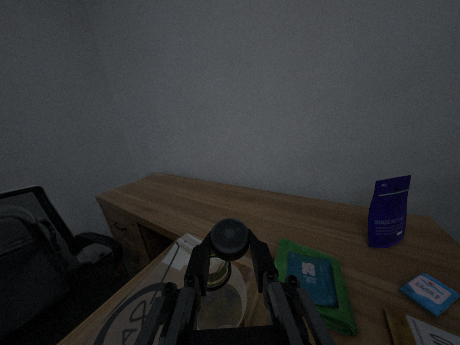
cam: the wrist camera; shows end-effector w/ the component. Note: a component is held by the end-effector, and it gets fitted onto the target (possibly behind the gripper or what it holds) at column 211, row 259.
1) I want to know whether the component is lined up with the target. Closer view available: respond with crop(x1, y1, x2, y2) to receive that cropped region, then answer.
crop(150, 160, 280, 290)
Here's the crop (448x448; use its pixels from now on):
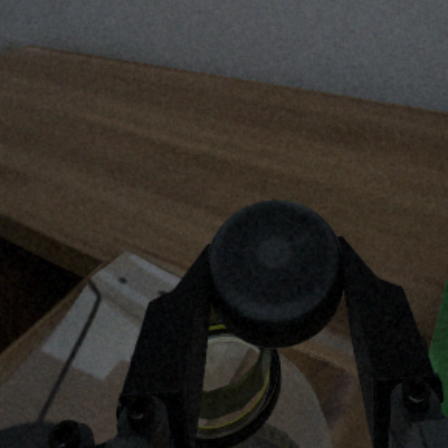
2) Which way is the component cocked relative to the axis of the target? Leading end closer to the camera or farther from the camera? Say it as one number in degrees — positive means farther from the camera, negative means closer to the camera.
17
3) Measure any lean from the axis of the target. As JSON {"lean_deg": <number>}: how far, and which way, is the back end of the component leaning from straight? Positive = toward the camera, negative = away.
{"lean_deg": 17}
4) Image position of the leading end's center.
(276, 276)
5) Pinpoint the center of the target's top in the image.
(213, 341)
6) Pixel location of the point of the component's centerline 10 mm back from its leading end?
(274, 258)
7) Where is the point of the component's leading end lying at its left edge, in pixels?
(208, 289)
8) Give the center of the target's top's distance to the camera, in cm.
18.6 cm
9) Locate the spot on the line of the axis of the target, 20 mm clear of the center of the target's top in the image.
(205, 292)
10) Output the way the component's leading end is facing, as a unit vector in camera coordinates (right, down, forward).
[0.04, 0.80, 0.59]
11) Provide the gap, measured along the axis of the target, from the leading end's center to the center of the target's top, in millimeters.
23.1 mm
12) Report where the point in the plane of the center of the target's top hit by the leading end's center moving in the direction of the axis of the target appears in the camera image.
(281, 333)
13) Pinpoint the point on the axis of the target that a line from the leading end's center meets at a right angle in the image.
(204, 284)
